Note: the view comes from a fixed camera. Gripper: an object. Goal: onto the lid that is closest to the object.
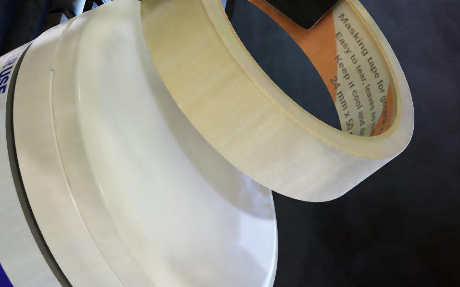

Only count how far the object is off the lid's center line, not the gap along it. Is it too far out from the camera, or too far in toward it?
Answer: Too far out from the camera, 26.8 mm.
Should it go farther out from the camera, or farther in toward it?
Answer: Farther in toward the camera, 26.8 mm.
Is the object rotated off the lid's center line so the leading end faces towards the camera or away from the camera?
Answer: away
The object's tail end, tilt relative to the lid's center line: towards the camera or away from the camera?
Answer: towards
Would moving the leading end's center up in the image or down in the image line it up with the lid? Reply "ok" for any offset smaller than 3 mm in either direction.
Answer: down
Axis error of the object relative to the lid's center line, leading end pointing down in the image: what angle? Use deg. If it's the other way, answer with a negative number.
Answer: +15
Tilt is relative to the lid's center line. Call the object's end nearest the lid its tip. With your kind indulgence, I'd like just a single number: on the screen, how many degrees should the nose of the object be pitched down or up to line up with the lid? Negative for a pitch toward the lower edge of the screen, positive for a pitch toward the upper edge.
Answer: +15°
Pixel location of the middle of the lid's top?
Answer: [199, 150]
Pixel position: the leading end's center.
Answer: [255, 78]
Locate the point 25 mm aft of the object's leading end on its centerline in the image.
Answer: [308, 32]
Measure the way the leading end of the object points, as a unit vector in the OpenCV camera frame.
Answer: [-0.64, 0.54, 0.55]
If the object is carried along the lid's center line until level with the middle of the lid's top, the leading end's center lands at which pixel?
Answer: [216, 95]
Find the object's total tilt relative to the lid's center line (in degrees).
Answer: 17 degrees
